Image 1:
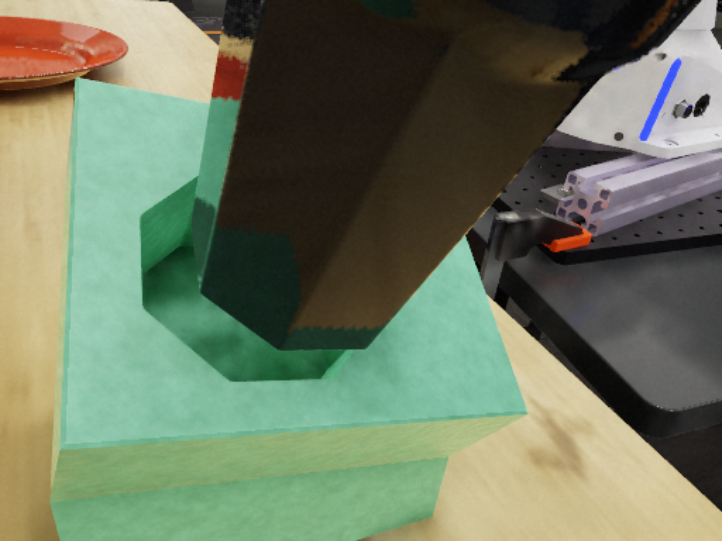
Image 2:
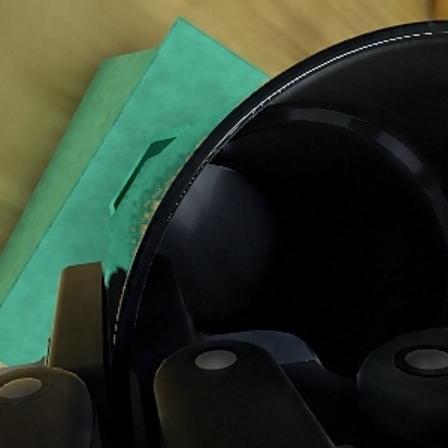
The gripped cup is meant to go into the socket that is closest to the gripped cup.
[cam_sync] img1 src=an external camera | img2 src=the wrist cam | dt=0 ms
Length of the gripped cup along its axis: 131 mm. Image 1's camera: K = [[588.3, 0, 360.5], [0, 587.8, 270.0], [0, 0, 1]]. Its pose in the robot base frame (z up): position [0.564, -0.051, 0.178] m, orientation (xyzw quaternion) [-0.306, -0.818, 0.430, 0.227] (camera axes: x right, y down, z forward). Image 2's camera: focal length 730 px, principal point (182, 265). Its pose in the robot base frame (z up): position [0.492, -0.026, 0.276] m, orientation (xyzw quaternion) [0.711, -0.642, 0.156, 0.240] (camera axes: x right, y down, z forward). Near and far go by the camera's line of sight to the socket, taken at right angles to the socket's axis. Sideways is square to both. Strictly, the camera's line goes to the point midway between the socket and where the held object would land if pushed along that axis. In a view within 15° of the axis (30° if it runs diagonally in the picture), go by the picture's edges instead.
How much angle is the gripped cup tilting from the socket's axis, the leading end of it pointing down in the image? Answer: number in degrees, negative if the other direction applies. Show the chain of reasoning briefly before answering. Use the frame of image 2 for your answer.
Leading end at (201, 238)
50 mm back along its center line: (250, 263)
If it were straight, that would be at (220, 250)
The difference has a component of 13.4 px down in the image
At about 4.52 px/mm, that's 13.4 / 4.52 = 3.0 mm
Its tail end leans asin(3.0 / 50) = 3° that way, so its leading end points up in the image
=> -3

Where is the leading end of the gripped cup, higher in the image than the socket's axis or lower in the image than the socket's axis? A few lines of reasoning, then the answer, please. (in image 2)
Leading end at (201, 238), socket at (217, 223)
Gap along the axis ≈ 5.9 mm
Pushed straight in, it lands at (199, 236)
Its miss has a component of 13.2 px down in the image
Scale that way ≈ 3.38 px/mm
Offset = 13.2 / 3.38 = 3.9 mm
=> lower

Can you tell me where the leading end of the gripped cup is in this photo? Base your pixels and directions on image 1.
(299, 264)

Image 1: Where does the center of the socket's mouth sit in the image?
(267, 267)

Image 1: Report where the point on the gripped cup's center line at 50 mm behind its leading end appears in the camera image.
(382, 91)

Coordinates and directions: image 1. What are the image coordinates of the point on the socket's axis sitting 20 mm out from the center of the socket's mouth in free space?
(295, 220)

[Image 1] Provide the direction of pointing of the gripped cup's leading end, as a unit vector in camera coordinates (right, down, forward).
[-0.38, 0.64, 0.67]

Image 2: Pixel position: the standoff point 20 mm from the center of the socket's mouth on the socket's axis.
(224, 226)

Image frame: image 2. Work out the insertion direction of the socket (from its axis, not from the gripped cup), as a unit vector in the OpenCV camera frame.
[-0.06, -0.09, 0.99]

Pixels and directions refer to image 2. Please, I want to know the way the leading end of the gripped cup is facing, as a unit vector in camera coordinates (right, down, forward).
[-0.19, -0.15, 0.97]

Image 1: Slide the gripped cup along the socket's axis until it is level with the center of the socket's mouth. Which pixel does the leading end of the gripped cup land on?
(291, 276)
